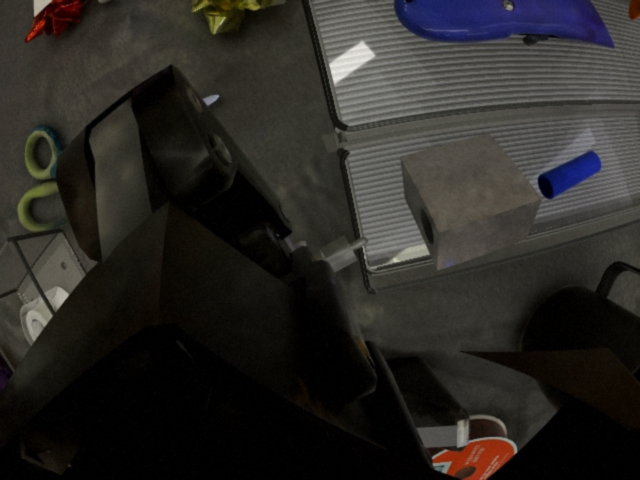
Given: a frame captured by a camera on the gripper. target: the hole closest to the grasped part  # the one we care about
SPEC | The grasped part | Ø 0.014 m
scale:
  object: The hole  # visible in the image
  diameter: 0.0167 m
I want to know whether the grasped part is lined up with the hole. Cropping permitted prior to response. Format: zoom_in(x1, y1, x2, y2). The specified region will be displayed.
zoom_in(300, 140, 460, 300)
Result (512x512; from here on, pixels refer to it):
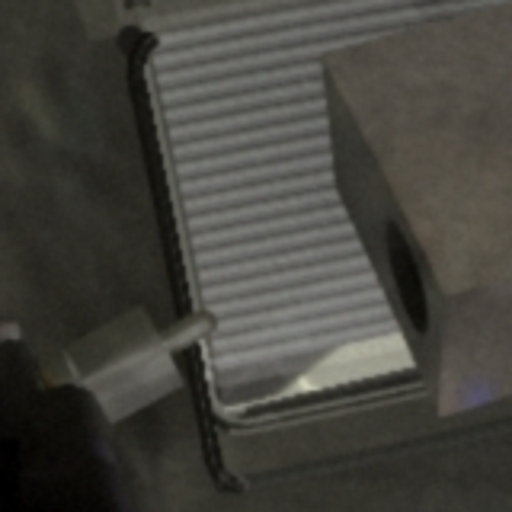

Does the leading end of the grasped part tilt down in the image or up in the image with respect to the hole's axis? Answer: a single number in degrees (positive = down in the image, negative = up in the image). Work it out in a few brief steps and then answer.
Leading end at [215, 316]
10 mm back along its center line: [151, 351]
If it were straight, that would be at [145, 337]
The difference has a component of 14.6 px down in the image
At about 7.33 px/mm, that's 14.6 / 7.33 = 2.0 mm
Its back end leans asin(2.0 / 10) = 12° that way, so its leading end points up in the image
Answer: -12

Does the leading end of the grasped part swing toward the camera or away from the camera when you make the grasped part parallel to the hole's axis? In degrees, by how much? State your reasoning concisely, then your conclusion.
If it were straight, the grasped part would be seen about 89° from end-on
It's seen about 85° from end-on
Its back end leans 89 - 85 = 4° toward the camera, so its leading end points away from the camera
Answer: 4° toward

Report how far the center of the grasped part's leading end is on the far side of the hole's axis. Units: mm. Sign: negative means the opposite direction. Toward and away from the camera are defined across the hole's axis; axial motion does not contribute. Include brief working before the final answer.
Leading end at [215, 316], hole at [406, 277]
Gap along the axis ≈ 27.6 mm
Pushed straight in, it lands at [405, 258]
Its miss has a component of 4.6 px toward the camera
Scale that way ≈ 1.52 px/mm
Offset = 4.6 / 1.52 = 3.0 mm
Answer: -3.0

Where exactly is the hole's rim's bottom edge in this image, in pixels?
[422, 334]

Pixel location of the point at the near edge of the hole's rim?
[418, 273]

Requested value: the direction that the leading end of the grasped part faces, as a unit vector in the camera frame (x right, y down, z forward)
[0.88, -0.47, -0.04]

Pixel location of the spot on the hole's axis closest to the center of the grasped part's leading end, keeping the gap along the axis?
[220, 334]

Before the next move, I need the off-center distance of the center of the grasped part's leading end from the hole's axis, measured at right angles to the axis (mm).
3.9
